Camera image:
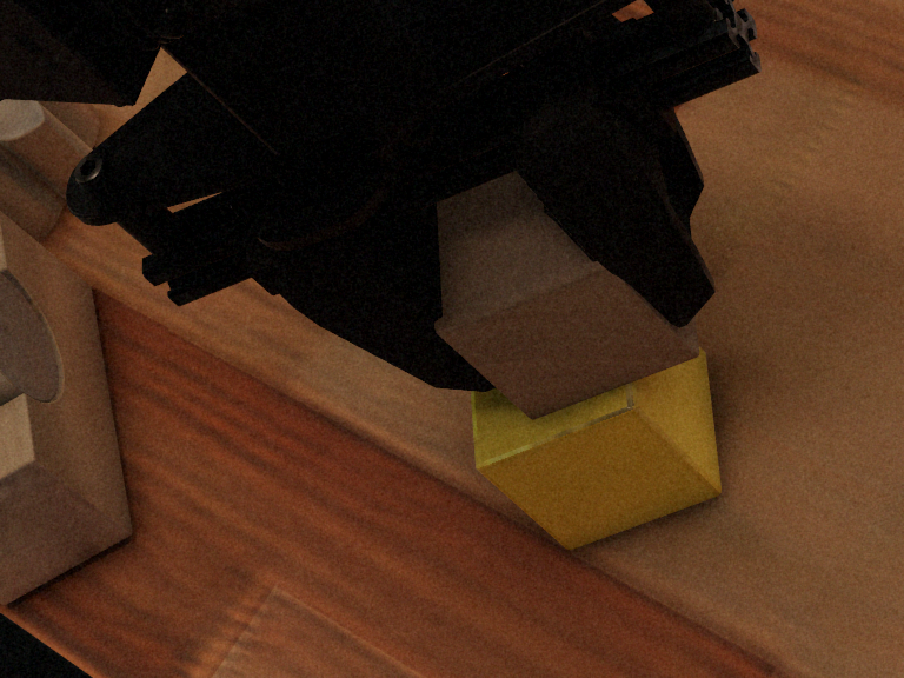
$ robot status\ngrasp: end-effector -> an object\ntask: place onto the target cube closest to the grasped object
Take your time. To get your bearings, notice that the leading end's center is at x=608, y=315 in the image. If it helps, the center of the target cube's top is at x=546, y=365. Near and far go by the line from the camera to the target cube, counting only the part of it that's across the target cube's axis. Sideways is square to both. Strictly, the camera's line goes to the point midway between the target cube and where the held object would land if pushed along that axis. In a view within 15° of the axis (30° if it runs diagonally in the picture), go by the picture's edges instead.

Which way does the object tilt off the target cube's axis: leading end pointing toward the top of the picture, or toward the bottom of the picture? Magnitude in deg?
0.2 degrees up
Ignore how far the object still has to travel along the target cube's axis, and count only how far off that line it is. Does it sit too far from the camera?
No.
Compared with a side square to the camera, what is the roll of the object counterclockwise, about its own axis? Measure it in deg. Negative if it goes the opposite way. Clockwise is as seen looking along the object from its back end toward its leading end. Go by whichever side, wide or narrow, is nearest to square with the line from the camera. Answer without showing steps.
-31.1
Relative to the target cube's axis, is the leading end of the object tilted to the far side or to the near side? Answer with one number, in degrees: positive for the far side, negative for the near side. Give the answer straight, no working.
+0.6
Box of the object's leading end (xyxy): [520, 208, 701, 423]
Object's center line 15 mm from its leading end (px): x=561, y=268
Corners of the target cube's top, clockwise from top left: x=462, y=323, x=620, y=260, x=635, y=408, x=472, y=470
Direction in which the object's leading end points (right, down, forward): [0.52, 0.47, 0.71]
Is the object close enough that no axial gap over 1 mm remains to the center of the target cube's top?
Yes
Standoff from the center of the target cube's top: 0.3 mm
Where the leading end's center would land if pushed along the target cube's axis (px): x=609, y=316
